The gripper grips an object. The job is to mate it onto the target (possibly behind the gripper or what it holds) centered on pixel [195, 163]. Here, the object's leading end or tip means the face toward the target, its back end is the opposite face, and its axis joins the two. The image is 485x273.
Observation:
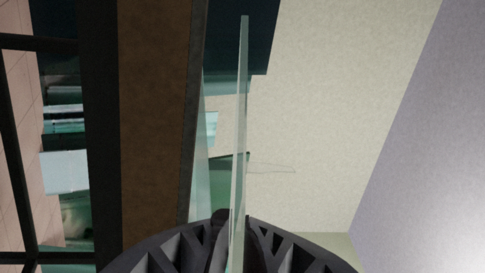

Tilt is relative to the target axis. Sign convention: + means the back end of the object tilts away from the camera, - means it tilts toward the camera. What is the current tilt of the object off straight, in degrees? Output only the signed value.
-10
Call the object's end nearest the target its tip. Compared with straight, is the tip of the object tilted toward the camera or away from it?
The tip is tilted 10° away from the camera.
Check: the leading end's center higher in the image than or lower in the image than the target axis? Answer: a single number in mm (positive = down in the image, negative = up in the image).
-0.5
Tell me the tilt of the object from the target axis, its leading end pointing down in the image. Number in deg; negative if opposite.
0
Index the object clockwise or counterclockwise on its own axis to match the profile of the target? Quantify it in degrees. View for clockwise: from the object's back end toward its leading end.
Counterclockwise, 3°
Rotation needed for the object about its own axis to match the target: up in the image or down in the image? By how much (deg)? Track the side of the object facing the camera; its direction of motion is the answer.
Down, 3°
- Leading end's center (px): (235,164)
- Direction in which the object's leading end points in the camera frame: [-1.00, -0.03, 0.00]
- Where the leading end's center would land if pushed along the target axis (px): (197,162)
